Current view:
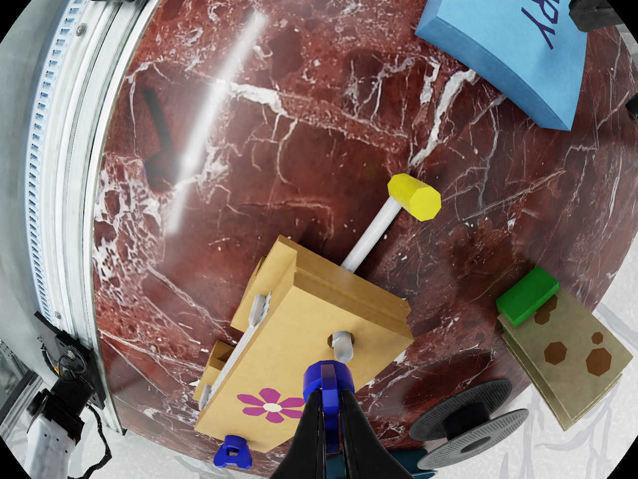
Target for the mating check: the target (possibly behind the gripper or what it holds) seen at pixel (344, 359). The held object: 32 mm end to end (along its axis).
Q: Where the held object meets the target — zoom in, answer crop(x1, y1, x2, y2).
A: crop(300, 350, 400, 450)
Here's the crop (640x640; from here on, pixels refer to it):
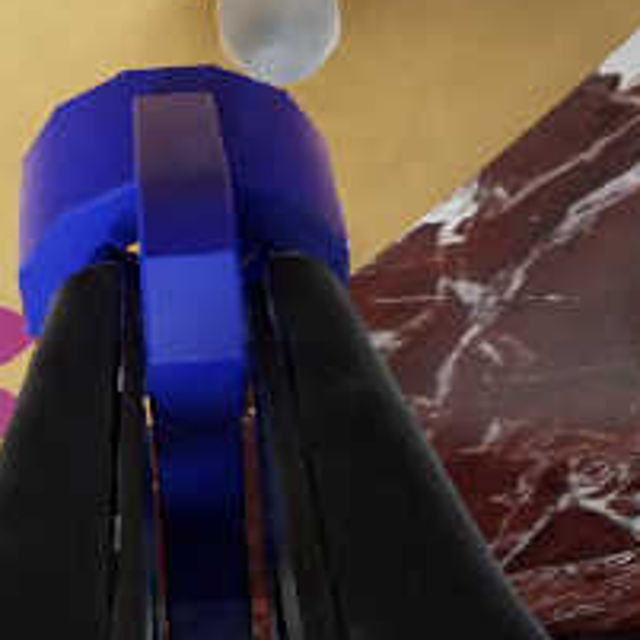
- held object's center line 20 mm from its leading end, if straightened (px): (191, 420)
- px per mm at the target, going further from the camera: 8.2
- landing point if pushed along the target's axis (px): (168, 70)
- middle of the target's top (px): (284, 64)
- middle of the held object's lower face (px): (175, 176)
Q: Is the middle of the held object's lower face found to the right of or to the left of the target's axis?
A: left
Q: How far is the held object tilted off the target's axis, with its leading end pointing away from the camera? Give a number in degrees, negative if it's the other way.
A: +12.8
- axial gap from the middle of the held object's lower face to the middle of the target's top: 10 mm
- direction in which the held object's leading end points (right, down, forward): [-0.02, -0.18, 0.98]
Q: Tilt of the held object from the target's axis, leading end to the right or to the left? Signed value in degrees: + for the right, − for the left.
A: -1.2
